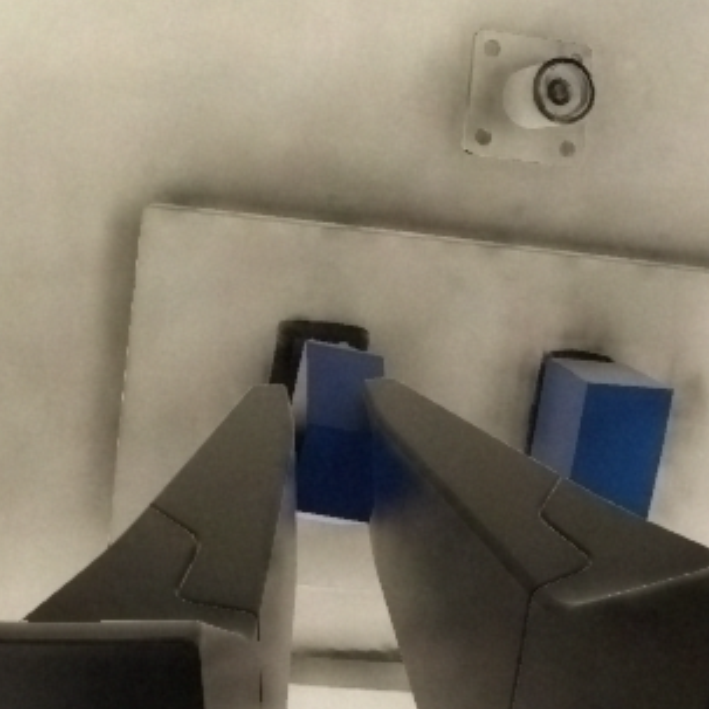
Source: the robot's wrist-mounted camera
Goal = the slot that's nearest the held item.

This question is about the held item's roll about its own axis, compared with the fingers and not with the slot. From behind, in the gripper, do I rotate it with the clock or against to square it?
against

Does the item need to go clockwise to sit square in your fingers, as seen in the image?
No

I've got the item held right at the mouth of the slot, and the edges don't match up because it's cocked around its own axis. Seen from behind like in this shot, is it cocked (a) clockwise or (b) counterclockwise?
a

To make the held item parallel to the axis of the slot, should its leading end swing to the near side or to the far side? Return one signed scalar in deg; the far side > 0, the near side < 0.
0

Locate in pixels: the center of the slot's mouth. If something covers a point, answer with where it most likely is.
(312, 411)

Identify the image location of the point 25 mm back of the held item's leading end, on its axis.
(337, 469)

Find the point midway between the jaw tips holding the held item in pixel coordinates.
(313, 424)

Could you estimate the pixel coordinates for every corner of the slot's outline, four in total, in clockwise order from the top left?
(293, 336), (350, 342), (330, 484), (274, 478)

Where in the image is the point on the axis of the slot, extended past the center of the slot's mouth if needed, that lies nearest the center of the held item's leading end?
(312, 412)

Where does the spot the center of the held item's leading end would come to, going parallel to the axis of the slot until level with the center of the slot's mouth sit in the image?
(317, 411)

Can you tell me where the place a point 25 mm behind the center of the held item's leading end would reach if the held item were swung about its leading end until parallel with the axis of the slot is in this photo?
(336, 470)
